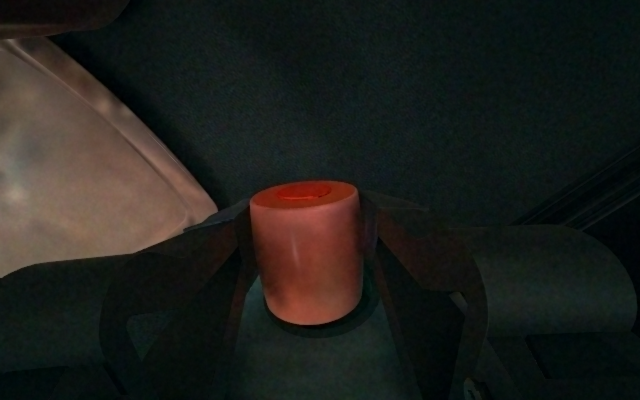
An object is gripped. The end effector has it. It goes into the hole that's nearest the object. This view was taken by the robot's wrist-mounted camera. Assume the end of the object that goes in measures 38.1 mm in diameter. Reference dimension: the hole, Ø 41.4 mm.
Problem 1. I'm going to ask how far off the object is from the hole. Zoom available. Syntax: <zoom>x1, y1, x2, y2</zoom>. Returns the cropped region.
<zoom>160, 120, 440, 400</zoom>
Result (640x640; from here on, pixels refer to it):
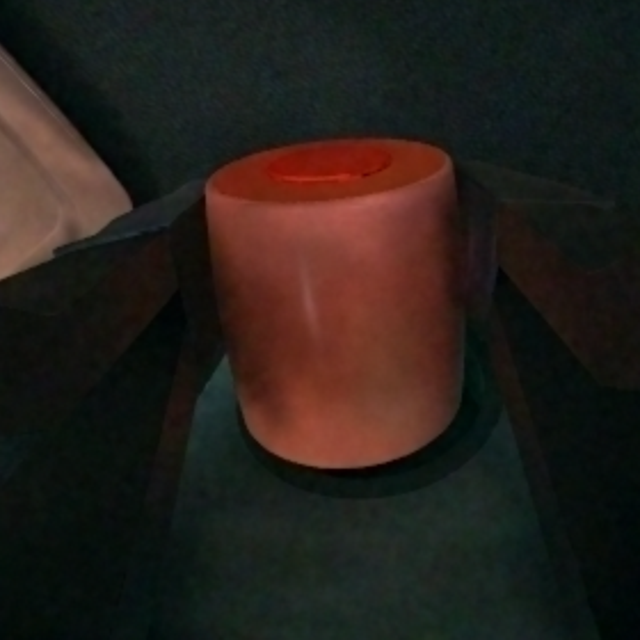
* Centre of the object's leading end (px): (353, 395)
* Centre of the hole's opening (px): (369, 382)
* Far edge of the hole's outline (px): (359, 312)
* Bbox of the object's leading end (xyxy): [243, 339, 462, 471]
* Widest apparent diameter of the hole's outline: 229 px
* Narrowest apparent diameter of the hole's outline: 166 px
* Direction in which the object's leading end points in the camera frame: [0.08, 0.96, 0.28]
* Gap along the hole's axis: 5.9 mm
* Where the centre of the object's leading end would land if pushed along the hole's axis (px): (356, 420)
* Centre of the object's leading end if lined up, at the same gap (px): (366, 357)
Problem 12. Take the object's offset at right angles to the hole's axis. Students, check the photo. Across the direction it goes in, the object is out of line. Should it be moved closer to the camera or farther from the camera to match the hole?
Farther
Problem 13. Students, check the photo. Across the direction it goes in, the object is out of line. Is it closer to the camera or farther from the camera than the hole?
Closer
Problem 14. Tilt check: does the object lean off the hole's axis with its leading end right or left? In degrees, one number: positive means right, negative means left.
-1
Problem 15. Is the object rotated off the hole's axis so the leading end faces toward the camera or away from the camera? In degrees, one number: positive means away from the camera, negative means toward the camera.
-10
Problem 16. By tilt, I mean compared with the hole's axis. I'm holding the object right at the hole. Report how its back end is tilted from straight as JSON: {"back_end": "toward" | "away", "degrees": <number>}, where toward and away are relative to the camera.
{"back_end": "away", "degrees": 10}
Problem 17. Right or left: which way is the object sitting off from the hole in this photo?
left
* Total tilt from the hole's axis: 10°
